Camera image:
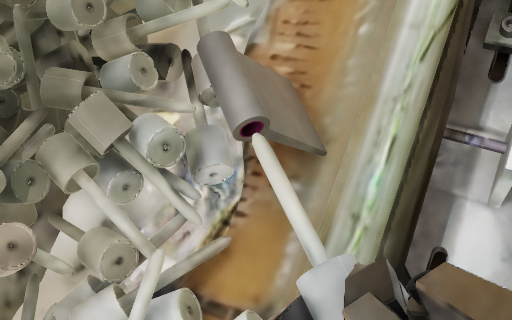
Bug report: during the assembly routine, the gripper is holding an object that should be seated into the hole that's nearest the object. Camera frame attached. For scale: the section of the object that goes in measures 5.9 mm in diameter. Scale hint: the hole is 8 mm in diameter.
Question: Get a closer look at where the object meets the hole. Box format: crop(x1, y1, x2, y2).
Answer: crop(200, 80, 330, 210)
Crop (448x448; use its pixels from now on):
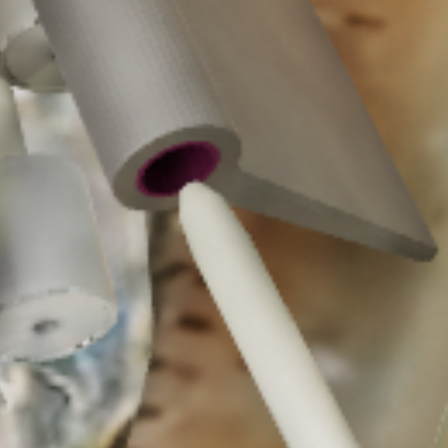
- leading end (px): (189, 185)
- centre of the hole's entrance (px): (177, 169)
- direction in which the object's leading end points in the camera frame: [-0.40, -0.81, 0.43]
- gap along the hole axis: 4 mm
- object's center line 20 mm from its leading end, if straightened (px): (261, 348)
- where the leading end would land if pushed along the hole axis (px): (175, 154)
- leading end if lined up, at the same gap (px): (191, 200)
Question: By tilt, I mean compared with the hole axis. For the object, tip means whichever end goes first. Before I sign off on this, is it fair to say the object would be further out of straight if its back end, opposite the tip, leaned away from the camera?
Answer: Yes
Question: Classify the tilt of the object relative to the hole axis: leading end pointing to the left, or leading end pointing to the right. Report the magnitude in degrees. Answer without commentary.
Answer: 3° left
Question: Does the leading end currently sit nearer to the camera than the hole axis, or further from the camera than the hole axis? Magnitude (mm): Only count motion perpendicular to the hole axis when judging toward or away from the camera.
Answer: 3 mm nearer
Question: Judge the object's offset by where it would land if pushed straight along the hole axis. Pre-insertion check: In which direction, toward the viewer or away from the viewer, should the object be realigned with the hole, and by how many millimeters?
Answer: Away from the viewer, 3 mm
